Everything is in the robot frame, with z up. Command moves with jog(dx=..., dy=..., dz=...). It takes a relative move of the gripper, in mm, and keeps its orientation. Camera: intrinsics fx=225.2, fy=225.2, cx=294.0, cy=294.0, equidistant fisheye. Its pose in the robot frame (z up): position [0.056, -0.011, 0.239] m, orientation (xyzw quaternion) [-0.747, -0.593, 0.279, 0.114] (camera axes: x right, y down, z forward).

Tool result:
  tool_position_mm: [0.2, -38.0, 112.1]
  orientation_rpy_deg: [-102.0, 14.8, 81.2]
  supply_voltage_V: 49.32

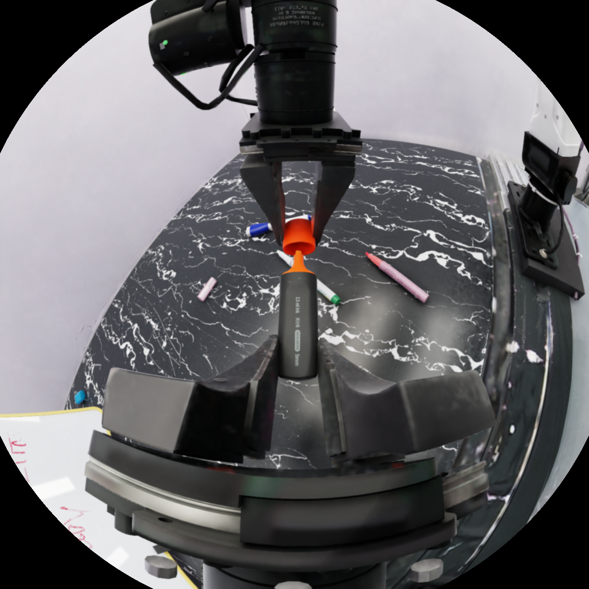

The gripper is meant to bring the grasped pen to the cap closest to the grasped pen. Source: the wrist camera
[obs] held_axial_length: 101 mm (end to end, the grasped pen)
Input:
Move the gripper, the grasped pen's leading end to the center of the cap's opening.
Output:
jog(dx=-1.5, dy=0.7, dz=-0.1)
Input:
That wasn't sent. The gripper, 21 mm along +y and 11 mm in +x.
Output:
jog(dx=11.0, dy=21.0, dz=0.0)
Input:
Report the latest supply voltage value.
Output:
49.32 V
